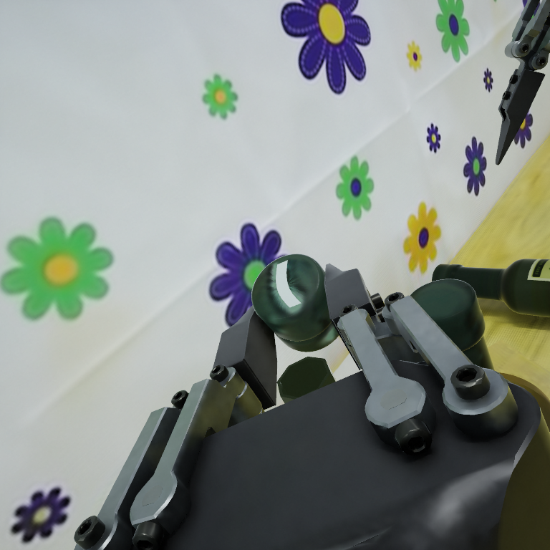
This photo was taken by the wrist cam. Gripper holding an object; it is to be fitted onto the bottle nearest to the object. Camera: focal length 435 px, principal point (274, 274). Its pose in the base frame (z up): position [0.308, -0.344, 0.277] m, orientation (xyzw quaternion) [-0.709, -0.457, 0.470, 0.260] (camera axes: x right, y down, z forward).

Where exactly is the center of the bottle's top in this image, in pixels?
(302, 377)
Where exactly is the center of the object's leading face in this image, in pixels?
(313, 319)
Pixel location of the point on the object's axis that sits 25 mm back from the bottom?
(288, 289)
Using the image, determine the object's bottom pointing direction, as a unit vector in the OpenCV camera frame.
[0.44, 0.53, 0.72]
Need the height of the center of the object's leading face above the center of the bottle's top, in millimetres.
23 mm
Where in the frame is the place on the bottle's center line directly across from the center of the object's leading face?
(280, 338)
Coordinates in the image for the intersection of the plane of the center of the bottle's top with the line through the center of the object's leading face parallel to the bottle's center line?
(333, 358)
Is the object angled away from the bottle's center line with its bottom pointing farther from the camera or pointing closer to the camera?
farther
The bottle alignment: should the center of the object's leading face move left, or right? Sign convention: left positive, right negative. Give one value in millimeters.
16
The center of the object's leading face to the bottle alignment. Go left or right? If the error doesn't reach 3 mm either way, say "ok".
left
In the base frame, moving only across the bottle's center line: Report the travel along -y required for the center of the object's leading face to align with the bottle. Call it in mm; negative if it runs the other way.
16
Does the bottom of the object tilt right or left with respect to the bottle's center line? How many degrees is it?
right, 8°
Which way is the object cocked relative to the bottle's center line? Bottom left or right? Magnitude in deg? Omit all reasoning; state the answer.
right, 8°
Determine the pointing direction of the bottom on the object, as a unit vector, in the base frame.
[-0.37, 0.11, -0.92]
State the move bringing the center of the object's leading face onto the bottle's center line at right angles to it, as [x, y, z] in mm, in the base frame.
[2.1, -15.9, 0.0]
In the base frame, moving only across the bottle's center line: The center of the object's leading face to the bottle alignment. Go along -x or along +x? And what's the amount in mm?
+x, 2 mm
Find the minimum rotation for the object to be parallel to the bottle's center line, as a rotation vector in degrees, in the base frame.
[-7, -22, 0]
